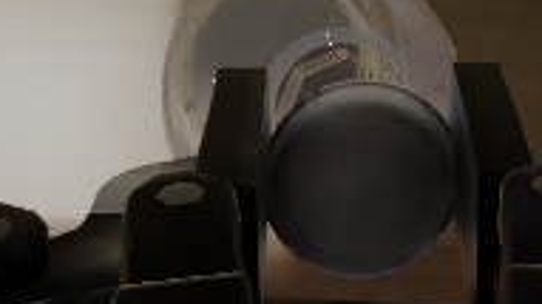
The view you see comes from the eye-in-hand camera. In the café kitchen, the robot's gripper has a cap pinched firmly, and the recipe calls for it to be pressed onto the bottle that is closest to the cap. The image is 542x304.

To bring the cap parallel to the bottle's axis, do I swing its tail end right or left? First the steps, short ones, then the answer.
Leading end at (362, 174)
10 mm back along its center line: (364, 184)
If it were straight, that would be at (374, 185)
The difference has a component of 9.4 px left
At about 7.09 px/mm, that's 9.4 / 7.09 = 1.3 mm
Its tail end leans asin(1.3 / 10) = 7° that way, so its leading end points right
Answer: Right

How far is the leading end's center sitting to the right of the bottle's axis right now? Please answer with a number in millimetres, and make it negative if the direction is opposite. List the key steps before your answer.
Leading end at (362, 174), bottle at (347, 118)
Gap along the axis ≈ 31.1 mm
Pushed straight on, it lands at (333, 145)
Its miss has a component of 13.7 px left
Scale that way ≈ 5.59 px/mm
Offset = 13.7 / 5.59 = 2.5 mm
Answer: -2.5

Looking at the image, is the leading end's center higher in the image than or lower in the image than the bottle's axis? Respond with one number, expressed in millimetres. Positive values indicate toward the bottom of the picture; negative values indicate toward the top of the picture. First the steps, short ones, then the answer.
Leading end at (362, 174), bottle at (347, 118)
Gap along the axis ≈ 31.1 mm
Pushed straight on, it lands at (333, 145)
Its miss has a component of 26.3 px toward the bottom of the picture
Scale that way ≈ 5.61 px/mm
Offset = 26.3 / 5.61 = 4.7 mm
Answer: 4.7
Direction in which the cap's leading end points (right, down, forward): [-0.10, 0.00, 0.99]
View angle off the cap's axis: 8°
